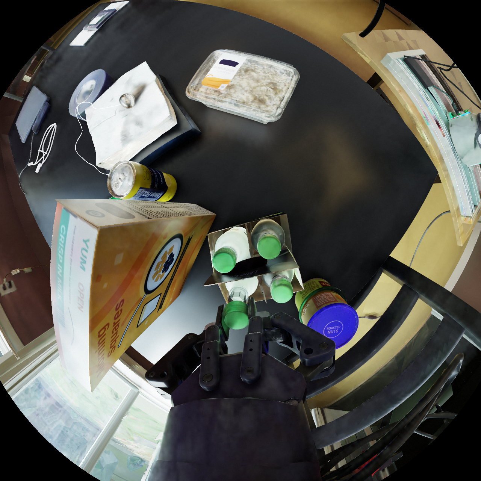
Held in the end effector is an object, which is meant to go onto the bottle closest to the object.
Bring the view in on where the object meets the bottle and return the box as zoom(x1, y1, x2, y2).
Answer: zoom(190, 260, 290, 360)
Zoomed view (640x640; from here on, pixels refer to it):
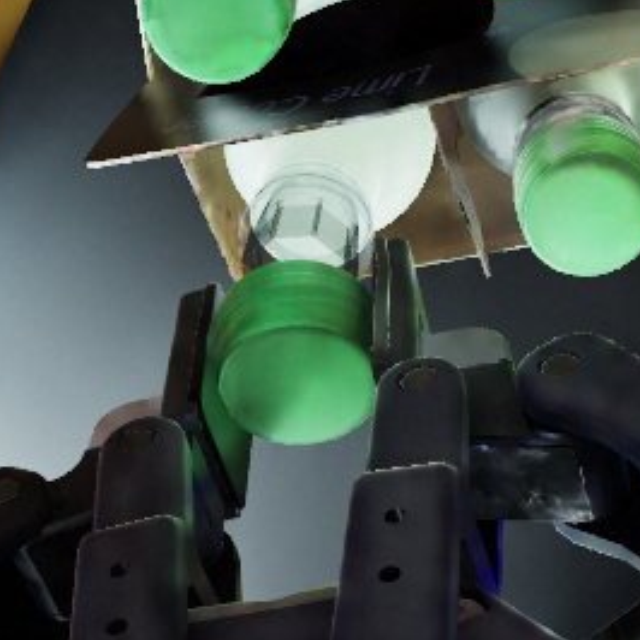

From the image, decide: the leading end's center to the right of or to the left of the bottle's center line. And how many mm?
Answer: 1.4 mm right

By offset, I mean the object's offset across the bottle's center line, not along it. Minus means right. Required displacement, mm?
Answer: 1.4 mm

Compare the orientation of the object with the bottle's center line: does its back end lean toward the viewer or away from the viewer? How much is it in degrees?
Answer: 4° away

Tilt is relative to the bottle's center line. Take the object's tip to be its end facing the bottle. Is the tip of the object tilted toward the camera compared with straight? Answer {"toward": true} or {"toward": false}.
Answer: {"toward": true}

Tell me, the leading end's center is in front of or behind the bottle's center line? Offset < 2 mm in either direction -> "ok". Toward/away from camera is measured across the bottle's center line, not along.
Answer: in front

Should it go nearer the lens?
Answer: No

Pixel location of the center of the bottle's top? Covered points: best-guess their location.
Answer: [297, 279]

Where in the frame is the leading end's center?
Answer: [297, 320]

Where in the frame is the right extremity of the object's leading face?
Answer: [376, 329]

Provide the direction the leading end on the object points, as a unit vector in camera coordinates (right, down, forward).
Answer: [-0.04, -0.26, 0.96]

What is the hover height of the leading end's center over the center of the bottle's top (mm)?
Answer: 21.7

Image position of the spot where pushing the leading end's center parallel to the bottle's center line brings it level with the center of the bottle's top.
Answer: [310, 259]

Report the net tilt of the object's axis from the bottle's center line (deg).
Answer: 9
